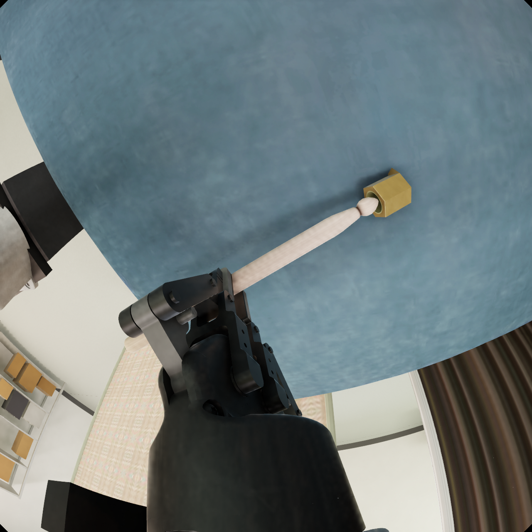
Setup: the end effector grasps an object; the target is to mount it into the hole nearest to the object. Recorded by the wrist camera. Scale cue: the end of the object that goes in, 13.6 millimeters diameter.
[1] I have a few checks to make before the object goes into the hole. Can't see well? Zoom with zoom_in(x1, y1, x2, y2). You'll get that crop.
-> zoom_in(320, 140, 420, 240)
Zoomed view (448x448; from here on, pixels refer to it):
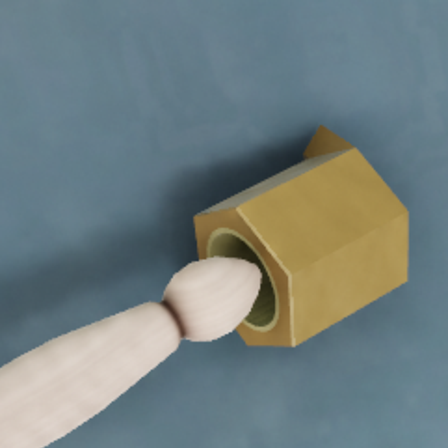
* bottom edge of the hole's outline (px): (266, 325)
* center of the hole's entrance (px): (242, 280)
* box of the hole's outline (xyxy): [210, 232, 275, 326]
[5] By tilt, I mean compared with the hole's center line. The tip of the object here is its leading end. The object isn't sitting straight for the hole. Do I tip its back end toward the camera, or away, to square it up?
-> Toward
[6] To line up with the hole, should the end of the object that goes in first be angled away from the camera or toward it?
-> away
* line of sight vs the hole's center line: 60 degrees
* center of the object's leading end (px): (258, 269)
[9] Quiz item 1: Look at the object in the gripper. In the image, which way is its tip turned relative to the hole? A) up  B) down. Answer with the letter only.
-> A
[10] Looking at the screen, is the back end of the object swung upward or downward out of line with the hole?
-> downward
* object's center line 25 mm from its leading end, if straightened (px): (148, 328)
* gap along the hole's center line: 0.3 mm
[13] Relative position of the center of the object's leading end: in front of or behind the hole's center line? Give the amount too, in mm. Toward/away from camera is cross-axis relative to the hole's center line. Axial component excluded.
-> 7.4 mm in front
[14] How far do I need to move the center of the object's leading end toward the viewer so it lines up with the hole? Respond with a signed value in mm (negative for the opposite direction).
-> -7.4
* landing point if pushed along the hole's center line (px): (259, 269)
